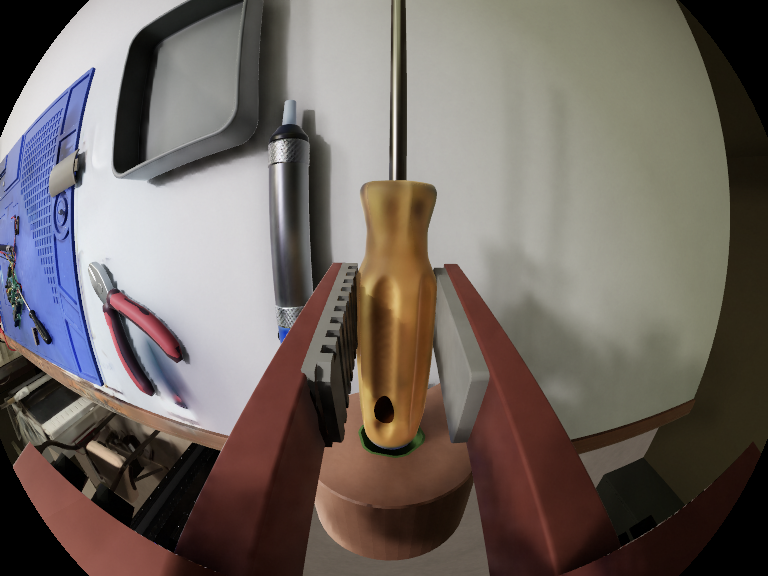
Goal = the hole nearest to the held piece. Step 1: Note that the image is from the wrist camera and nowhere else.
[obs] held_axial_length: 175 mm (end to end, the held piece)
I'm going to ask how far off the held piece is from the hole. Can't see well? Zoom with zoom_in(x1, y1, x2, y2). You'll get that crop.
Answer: zoom_in(240, 190, 610, 560)
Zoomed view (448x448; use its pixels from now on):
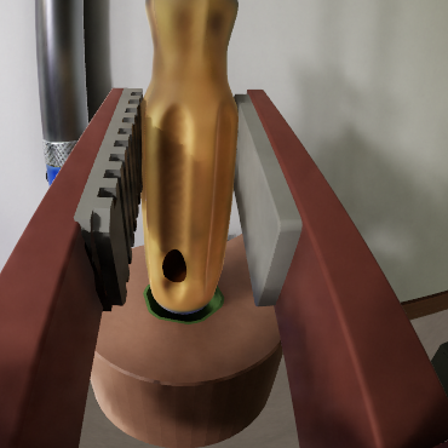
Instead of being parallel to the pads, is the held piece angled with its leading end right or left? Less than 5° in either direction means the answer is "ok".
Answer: ok
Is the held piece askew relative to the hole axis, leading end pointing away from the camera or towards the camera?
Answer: away
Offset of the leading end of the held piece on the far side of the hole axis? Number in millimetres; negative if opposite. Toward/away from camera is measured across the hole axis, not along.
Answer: -5.8
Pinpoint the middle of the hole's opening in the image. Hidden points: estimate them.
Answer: (183, 296)
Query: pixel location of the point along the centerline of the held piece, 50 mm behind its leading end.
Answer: (188, 123)
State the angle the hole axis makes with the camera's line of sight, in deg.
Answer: 48.2°
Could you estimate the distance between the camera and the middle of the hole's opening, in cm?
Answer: 10.5 cm
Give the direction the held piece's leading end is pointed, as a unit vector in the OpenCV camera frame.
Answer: [-0.01, 0.97, 0.26]
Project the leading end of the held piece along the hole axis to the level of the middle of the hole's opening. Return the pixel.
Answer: (182, 309)
